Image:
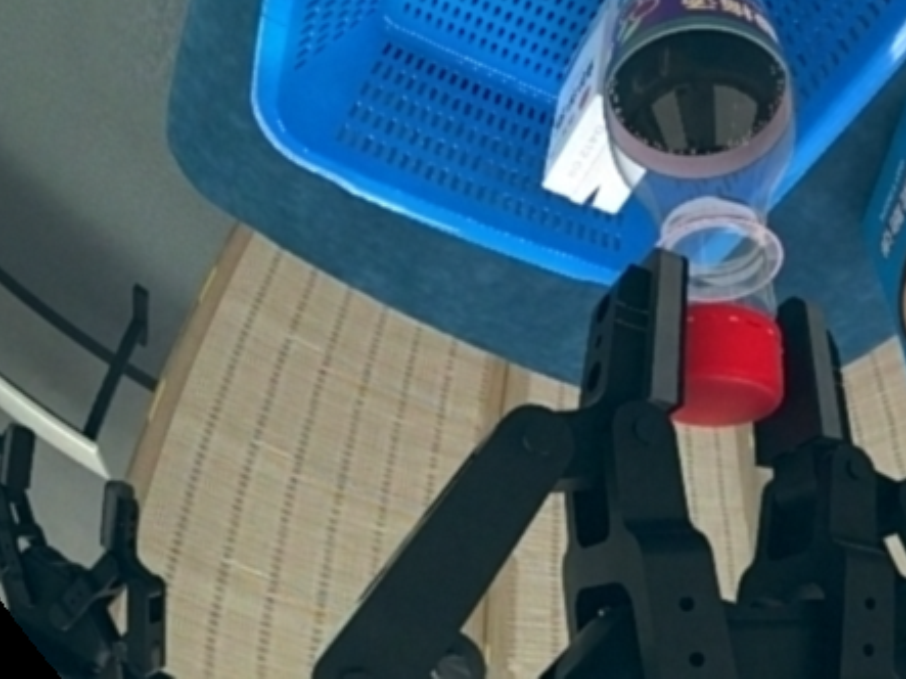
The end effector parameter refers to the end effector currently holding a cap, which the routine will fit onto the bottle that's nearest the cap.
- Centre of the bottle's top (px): x=723, y=318
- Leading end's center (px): x=713, y=339
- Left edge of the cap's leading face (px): x=647, y=339
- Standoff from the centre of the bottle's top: 4 mm
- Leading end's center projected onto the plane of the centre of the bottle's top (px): x=712, y=326
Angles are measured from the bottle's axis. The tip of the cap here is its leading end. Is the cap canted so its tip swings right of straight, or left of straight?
Right
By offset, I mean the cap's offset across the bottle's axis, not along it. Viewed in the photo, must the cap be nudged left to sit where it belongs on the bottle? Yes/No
No
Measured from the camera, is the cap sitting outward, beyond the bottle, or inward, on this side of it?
Outward
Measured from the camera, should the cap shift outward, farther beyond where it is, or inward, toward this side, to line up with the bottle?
Inward
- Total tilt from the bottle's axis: 5.3°
